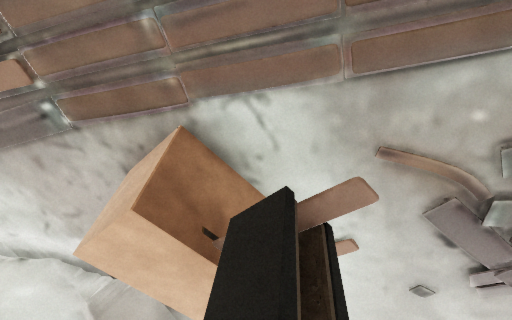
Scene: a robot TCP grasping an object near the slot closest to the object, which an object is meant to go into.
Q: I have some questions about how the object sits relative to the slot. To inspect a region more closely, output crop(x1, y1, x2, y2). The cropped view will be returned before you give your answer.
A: crop(170, 200, 270, 300)
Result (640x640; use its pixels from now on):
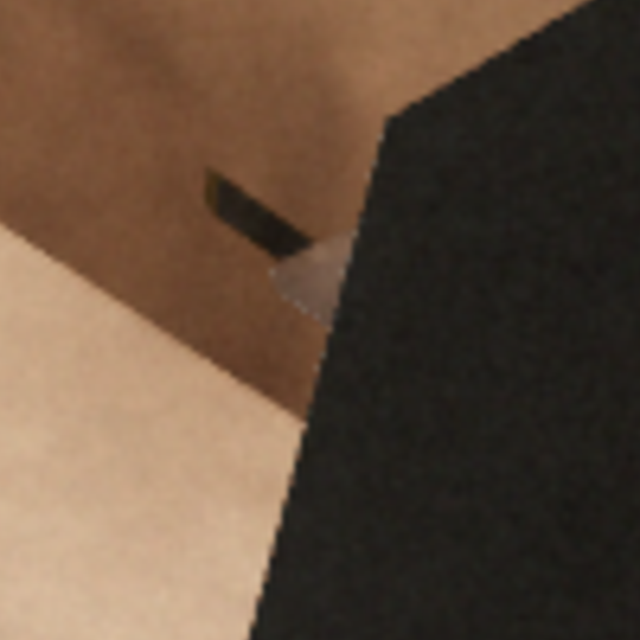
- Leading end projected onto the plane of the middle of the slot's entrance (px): (305, 337)
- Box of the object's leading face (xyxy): [261, 276, 397, 372]
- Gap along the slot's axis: 0.0022 m
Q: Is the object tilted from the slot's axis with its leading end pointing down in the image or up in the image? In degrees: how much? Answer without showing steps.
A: Up, 2°
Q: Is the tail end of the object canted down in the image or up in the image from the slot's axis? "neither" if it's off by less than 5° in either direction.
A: neither
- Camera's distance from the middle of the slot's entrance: 13.1 cm
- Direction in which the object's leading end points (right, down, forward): [-0.72, 0.44, 0.54]
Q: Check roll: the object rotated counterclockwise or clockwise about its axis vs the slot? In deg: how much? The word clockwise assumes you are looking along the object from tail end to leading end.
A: Counterclockwise, 1°
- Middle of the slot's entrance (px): (294, 248)
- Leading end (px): (328, 326)
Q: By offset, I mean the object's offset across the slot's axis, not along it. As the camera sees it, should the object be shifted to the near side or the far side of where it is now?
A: the far side
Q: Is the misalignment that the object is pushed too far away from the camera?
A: No
